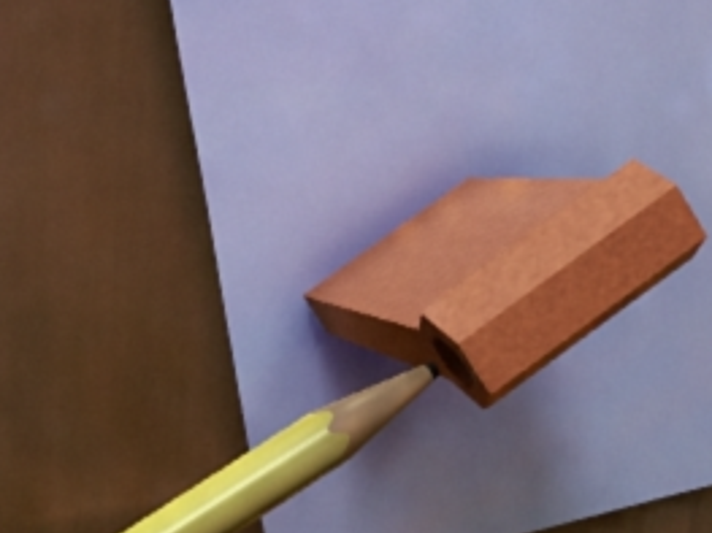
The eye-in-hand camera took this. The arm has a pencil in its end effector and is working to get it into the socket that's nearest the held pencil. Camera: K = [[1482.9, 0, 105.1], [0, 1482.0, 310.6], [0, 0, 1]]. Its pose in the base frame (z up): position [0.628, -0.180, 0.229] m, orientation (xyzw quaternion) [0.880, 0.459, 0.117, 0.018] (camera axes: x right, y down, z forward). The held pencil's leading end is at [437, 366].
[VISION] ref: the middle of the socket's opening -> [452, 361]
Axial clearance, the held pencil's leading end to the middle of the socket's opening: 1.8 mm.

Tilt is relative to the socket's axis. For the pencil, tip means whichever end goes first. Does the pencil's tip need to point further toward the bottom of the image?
No
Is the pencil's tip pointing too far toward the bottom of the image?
Yes
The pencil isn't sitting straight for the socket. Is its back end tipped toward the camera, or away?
Toward
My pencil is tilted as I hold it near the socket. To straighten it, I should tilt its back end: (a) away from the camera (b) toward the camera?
a
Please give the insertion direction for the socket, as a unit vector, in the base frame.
[0.00, 1.00, 0.00]
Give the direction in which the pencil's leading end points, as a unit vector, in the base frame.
[0.10, 0.99, -0.10]
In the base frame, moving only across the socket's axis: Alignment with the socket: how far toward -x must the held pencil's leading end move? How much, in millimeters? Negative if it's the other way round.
-0.5
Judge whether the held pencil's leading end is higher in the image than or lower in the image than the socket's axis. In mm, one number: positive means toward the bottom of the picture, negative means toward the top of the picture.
-0.6
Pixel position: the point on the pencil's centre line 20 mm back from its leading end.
[306, 451]
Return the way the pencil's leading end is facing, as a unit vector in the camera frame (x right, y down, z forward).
[0.84, -0.51, 0.19]
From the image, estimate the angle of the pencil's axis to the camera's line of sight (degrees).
70
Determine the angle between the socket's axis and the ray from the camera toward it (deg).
76
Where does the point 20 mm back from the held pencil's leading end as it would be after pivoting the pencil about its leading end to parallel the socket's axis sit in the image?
[308, 460]
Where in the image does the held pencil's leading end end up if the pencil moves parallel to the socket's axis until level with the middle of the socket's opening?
[449, 358]
